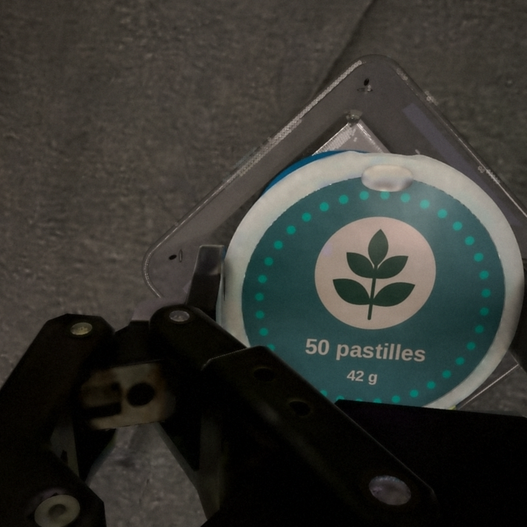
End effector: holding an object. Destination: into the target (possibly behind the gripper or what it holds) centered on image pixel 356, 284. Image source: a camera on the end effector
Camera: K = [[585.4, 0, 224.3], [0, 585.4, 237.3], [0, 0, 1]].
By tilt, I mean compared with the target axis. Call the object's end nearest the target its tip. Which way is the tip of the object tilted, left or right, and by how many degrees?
Left, 5 degrees
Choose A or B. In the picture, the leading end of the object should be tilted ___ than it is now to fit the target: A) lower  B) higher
A
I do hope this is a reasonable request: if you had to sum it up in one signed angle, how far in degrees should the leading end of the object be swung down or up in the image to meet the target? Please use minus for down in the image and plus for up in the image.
-8°
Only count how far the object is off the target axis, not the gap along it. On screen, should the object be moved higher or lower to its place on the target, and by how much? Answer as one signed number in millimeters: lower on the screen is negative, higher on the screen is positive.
-1.4 mm
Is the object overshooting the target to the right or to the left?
right
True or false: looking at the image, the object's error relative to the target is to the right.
True
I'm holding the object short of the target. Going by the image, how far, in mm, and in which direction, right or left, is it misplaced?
1.2 mm, right
